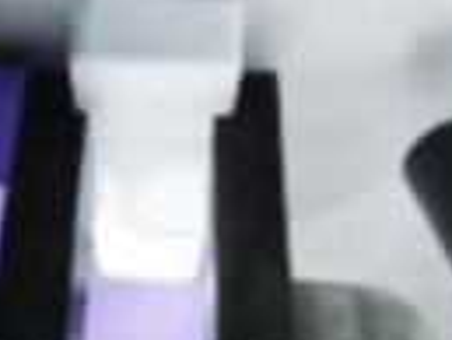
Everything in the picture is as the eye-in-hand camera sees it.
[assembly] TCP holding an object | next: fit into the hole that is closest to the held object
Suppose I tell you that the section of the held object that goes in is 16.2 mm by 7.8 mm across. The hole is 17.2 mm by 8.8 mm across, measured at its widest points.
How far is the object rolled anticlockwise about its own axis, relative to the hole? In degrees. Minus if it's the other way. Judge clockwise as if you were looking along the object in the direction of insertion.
0
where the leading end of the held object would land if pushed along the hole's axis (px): (149,254)
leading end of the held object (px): (150,253)
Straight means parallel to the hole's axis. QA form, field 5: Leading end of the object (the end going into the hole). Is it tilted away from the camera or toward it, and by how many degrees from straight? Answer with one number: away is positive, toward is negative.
9°
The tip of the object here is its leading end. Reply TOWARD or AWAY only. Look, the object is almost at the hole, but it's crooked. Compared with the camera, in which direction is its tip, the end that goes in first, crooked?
AWAY
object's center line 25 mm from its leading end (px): (152,225)
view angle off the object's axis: 9 deg
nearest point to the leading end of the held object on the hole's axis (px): (135,249)
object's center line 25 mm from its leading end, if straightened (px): (157,199)
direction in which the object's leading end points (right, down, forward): [-0.09, 0.37, 0.92]
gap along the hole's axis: 0.9 mm
